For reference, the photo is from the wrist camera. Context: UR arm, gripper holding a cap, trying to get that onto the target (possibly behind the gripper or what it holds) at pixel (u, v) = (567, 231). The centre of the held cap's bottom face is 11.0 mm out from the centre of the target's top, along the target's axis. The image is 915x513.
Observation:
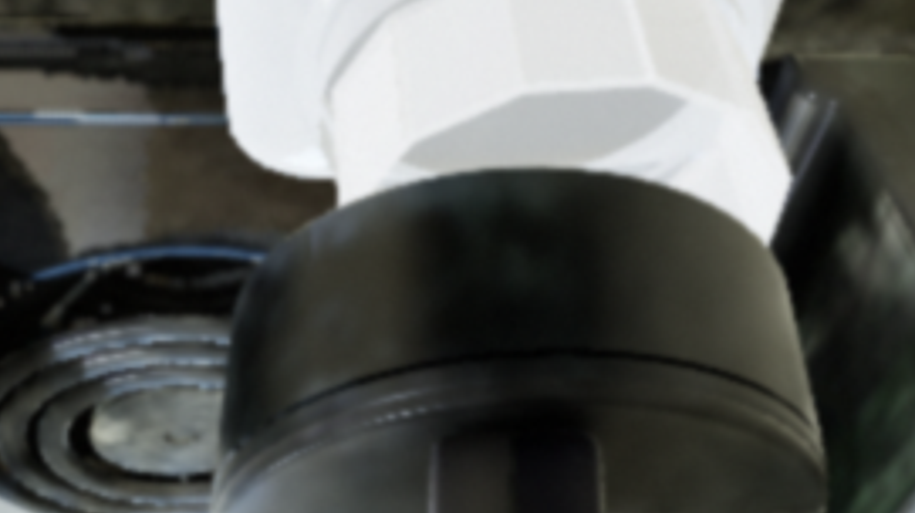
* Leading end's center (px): [511, 329]
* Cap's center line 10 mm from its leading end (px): [517, 421]
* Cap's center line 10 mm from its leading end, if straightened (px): [526, 419]
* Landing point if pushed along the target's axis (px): [497, 240]
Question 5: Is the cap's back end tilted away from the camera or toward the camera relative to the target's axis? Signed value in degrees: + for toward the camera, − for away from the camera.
-1
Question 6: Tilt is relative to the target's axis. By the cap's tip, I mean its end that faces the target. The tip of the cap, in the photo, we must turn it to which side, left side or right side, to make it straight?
left
